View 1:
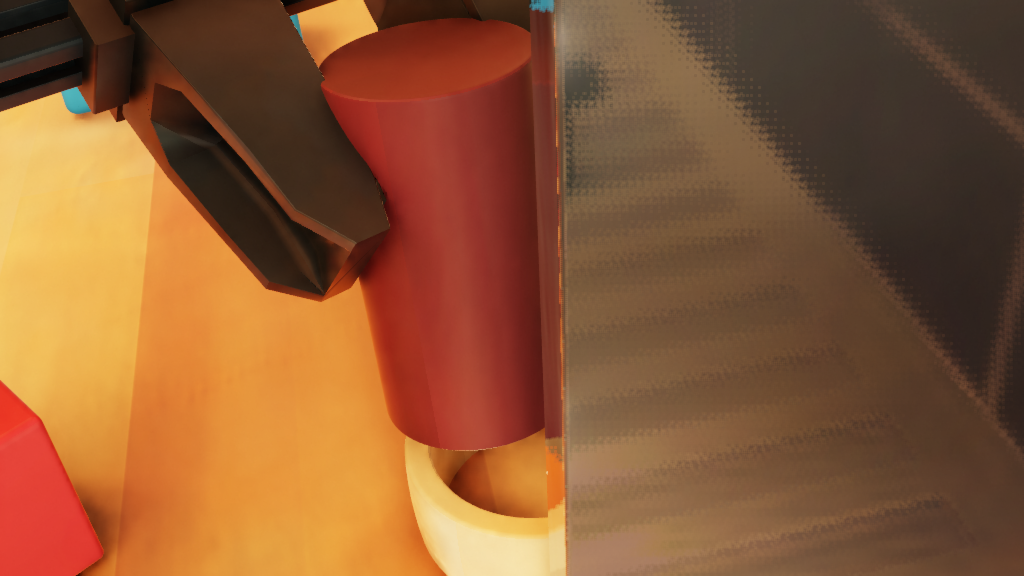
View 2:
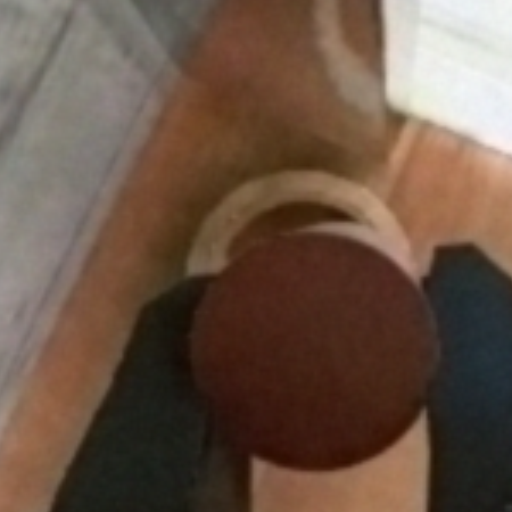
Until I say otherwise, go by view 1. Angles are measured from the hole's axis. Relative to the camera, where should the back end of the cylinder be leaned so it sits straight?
Toward the camera
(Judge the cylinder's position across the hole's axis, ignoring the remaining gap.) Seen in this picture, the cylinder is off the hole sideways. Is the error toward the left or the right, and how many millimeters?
Toward the left, 7.7 mm
